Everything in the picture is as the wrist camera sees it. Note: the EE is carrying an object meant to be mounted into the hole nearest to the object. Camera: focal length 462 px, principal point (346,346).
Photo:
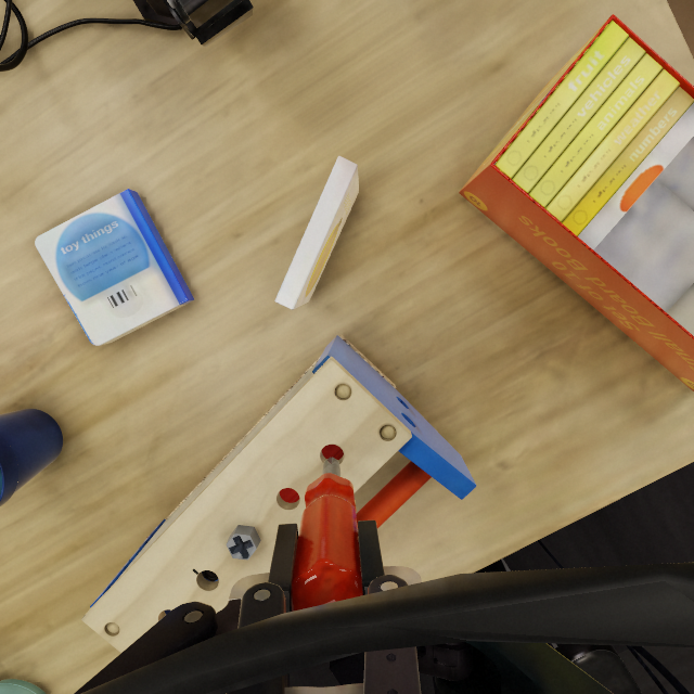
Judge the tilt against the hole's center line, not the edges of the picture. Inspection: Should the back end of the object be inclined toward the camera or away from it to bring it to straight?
The back end should be inclined 4° away from the camera.
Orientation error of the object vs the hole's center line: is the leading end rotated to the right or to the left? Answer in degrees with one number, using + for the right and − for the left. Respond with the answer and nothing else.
-3
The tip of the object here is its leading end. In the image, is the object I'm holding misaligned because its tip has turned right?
No
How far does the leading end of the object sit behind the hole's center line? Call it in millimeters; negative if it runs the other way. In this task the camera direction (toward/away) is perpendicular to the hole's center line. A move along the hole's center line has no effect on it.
-1.1
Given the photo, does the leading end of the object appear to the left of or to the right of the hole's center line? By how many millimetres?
Right, 0.4 mm
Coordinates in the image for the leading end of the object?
(331,460)
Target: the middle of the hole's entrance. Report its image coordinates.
(331,455)
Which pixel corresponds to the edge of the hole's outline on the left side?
(320,453)
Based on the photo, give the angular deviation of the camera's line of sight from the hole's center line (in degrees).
22°
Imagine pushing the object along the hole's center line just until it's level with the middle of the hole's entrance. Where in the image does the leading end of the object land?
(332,454)
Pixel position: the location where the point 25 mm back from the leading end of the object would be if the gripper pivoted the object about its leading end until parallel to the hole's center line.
(328,478)
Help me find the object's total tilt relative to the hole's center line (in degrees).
5°
